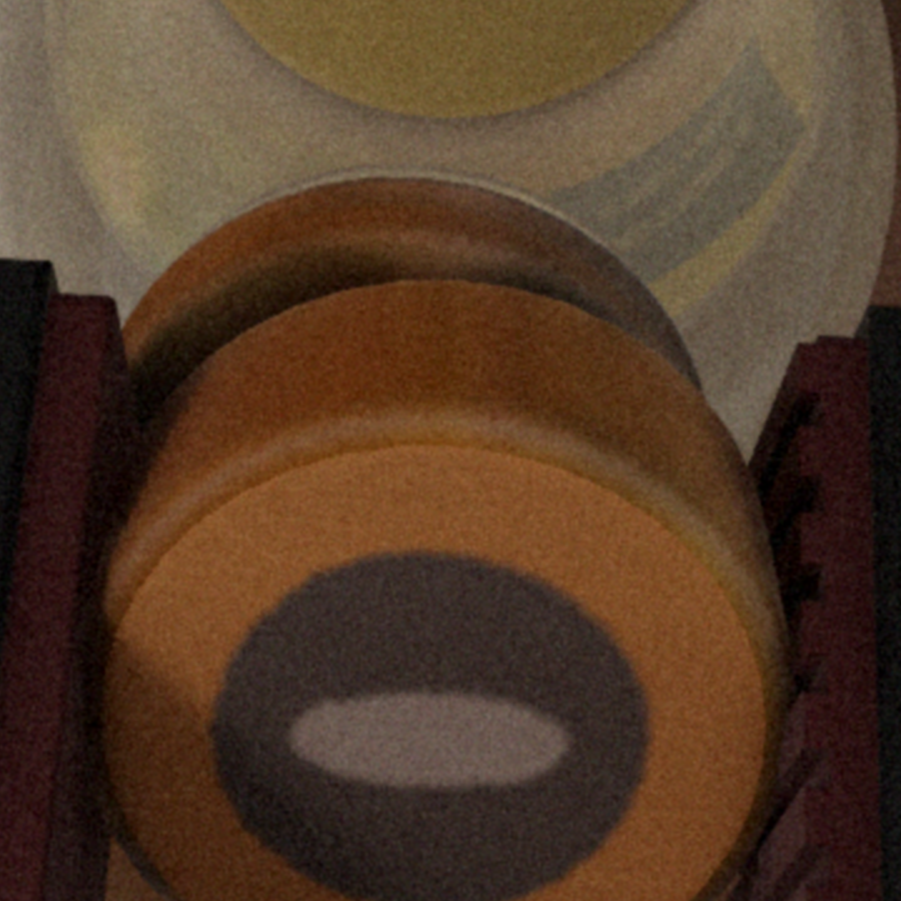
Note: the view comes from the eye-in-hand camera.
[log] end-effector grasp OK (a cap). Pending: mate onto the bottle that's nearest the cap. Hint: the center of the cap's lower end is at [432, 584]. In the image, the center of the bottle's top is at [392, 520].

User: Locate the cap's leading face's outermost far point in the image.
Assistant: [411, 848]

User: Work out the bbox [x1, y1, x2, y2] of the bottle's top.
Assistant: [91, 243, 697, 759]

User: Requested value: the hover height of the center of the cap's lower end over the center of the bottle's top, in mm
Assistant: 11

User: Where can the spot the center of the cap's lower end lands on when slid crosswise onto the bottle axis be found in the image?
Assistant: [381, 634]

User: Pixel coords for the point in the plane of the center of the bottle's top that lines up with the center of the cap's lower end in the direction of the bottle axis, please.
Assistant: [439, 471]

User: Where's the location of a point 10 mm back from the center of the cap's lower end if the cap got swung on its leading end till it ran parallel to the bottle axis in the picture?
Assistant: [426, 702]

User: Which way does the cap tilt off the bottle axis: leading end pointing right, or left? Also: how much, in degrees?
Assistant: 1° left

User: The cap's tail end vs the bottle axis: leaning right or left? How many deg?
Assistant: 1° right

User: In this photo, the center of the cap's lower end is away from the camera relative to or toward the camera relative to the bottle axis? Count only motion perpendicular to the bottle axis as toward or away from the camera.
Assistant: toward

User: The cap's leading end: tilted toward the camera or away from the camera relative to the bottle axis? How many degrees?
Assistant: 2° away

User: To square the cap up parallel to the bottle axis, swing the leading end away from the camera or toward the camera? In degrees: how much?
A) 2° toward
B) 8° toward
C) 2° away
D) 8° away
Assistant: A

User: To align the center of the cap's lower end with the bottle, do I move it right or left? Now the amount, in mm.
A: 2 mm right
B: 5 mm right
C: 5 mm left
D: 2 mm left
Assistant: D

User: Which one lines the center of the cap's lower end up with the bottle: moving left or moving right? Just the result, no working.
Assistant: left
